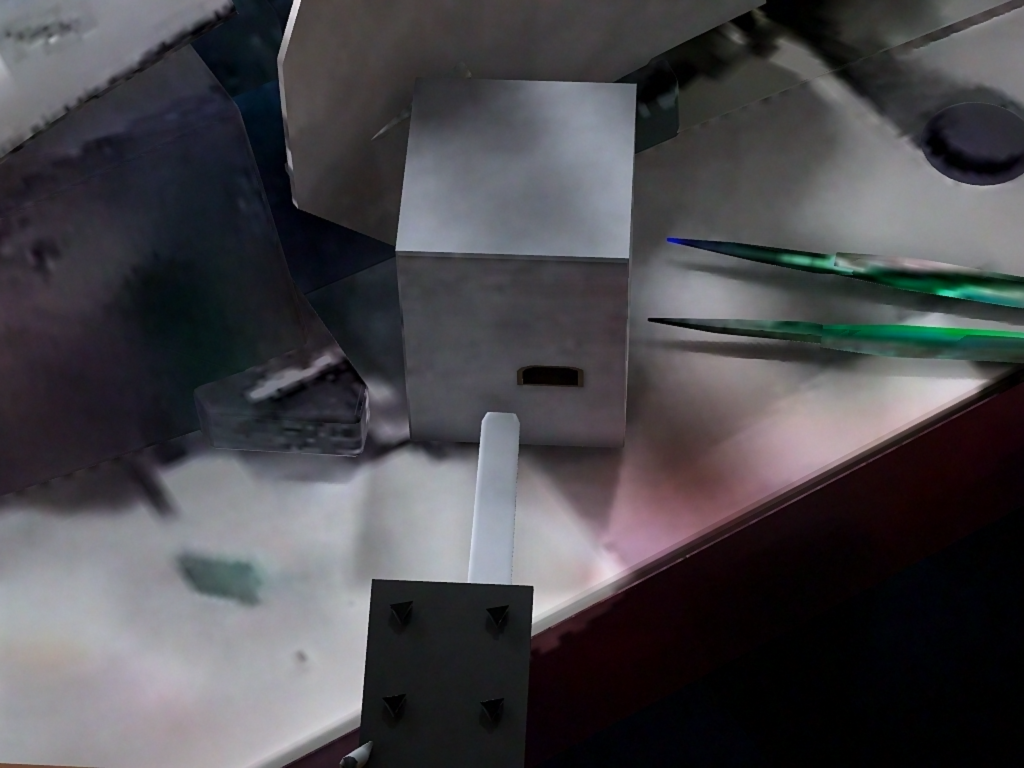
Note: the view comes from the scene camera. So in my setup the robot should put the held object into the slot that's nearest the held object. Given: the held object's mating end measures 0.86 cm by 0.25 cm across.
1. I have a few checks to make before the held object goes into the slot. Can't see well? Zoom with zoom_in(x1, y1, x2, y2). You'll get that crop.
zoom_in(380, 340, 600, 560)
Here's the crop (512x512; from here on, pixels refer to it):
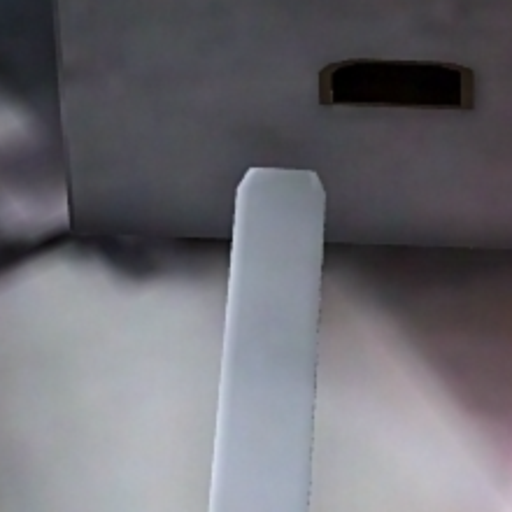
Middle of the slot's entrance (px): (396, 83)
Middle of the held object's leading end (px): (282, 172)
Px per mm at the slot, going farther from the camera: 6.9
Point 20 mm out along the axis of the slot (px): (384, 258)
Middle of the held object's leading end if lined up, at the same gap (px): (391, 158)
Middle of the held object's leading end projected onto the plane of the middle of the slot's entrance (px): (288, 97)
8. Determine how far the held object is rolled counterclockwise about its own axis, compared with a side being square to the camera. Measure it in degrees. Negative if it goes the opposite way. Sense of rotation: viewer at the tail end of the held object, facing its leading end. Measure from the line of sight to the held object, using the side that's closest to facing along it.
3
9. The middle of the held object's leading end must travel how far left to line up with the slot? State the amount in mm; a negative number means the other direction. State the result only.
-9.7
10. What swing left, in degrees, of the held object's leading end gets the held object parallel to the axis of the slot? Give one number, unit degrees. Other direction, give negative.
-1
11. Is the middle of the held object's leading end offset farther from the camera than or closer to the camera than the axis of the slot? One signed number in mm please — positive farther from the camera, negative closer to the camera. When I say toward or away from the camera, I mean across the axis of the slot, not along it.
3.1
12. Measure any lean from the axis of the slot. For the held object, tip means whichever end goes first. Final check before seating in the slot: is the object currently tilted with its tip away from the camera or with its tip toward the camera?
It is tilted with its tip 16° toward the camera.
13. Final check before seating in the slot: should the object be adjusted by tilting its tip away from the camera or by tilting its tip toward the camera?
It should be adjusted by tilting its tip 16° away from the camera.
